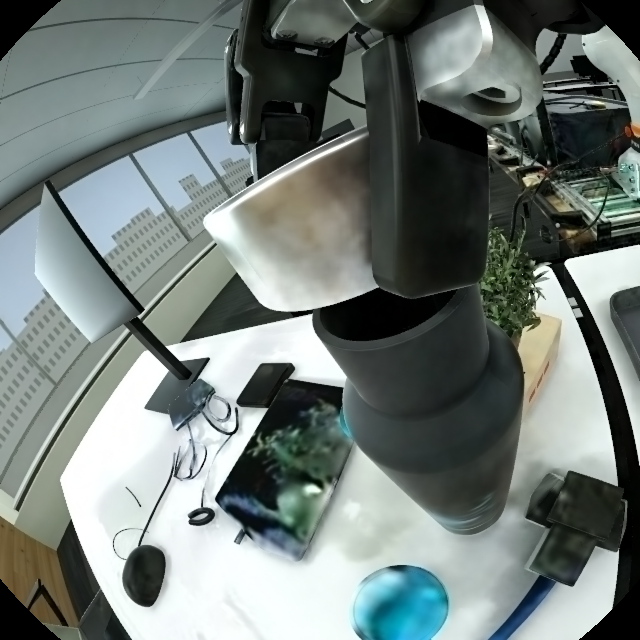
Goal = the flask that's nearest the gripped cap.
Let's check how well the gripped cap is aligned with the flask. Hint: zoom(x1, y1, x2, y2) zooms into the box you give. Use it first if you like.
zoom(220, 140, 530, 450)
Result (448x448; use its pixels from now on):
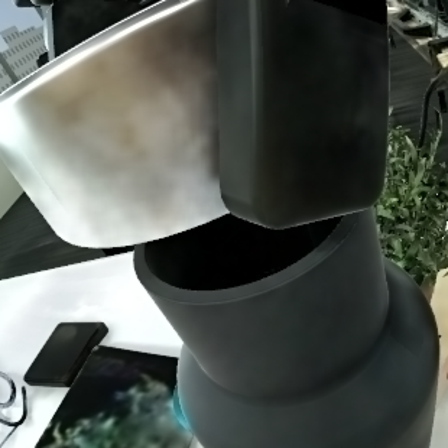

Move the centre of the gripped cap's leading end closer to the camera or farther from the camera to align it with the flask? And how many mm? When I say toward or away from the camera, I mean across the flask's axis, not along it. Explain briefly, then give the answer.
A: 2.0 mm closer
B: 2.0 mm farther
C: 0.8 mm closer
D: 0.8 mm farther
Bottom at x=194, y=139, flask at x=241, y=207
Gap along the axis ≈ 16.7 mm
Pushed straight on, it lands at x=232, y=214
Its miss has a component of 2.2 px closer to the camera
Scale that way ≈ 2.71 px/mm
Offset = 2.2 / 2.71 = 0.8 mm
Final answer: D
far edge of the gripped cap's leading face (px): x=177, y=103
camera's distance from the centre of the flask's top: 7.9 cm
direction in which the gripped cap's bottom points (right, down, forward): [0.47, 0.72, 0.51]
